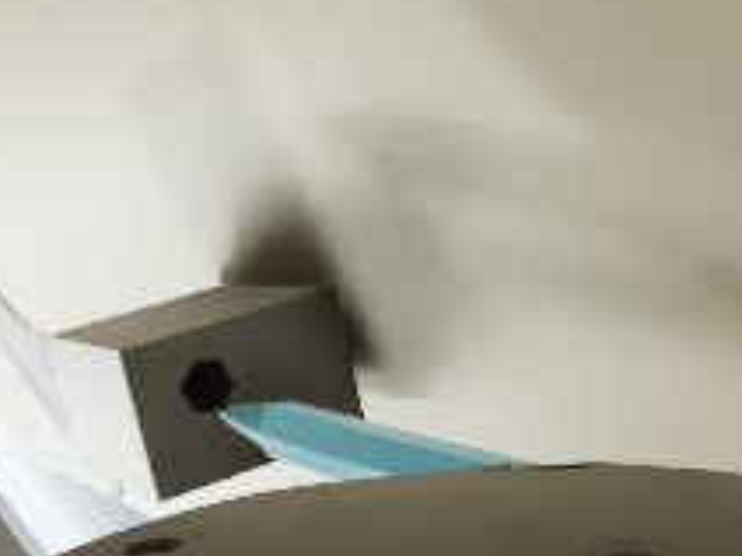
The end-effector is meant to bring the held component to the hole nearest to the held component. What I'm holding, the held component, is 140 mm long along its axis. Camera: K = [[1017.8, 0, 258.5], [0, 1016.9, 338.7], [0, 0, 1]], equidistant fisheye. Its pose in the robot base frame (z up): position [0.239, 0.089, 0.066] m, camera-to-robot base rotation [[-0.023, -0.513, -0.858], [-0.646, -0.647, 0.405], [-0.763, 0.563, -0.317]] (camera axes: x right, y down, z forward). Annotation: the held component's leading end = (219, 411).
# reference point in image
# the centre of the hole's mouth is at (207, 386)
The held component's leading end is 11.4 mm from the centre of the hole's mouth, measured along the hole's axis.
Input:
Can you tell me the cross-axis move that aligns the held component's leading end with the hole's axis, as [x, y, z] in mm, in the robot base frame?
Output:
[0.4, 0.4, -3.5]

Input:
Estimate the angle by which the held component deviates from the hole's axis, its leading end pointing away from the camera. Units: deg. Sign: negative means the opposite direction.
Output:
-13

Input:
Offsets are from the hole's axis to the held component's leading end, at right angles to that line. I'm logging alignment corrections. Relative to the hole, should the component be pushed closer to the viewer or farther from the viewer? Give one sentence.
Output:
It should be pushed farther from the viewer.

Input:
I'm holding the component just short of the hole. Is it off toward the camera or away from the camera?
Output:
It's off toward the camera.

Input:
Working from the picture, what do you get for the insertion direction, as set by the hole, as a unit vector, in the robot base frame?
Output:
[-0.75, 0.67, 0.00]

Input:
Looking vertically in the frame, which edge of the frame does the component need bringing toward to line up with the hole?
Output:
The top edge
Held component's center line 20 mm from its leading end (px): (306, 436)
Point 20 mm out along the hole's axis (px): (261, 399)
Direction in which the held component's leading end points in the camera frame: [-0.59, -0.11, 0.80]
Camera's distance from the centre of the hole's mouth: 15.8 cm
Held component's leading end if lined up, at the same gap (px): (236, 393)
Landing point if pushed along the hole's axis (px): (192, 402)
